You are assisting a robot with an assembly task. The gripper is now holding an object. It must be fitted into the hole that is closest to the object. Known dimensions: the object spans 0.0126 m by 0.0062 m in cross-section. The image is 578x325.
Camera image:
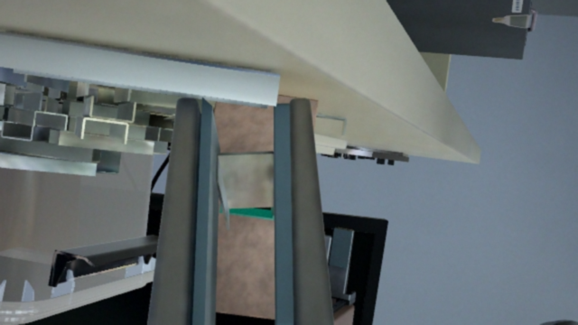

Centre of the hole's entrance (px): [249, 201]
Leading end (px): [251, 217]
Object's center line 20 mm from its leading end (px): [248, 190]
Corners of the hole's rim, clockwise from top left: [226, 185], [276, 191], [272, 218], [222, 211]
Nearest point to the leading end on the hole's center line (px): [249, 206]
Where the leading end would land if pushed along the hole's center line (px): [251, 212]
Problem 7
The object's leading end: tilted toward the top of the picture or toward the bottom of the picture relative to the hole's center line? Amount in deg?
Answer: Down, 23.9°
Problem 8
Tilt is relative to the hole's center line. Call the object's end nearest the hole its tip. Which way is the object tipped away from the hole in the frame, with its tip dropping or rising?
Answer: dropping
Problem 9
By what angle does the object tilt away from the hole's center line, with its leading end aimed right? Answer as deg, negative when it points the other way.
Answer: 1.7
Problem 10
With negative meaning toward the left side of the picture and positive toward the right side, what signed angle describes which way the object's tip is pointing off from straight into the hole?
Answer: +1.7°
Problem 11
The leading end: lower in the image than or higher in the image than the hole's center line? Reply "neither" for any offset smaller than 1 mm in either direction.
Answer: Lower
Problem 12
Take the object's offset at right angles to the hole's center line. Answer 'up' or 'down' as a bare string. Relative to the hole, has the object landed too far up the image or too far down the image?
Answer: down
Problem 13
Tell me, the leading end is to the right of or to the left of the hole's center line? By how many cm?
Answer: Right, 0.06 cm
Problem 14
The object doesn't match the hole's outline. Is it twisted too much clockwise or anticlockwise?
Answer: anticlockwise
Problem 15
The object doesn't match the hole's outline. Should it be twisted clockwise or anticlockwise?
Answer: clockwise
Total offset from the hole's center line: 0.29 cm
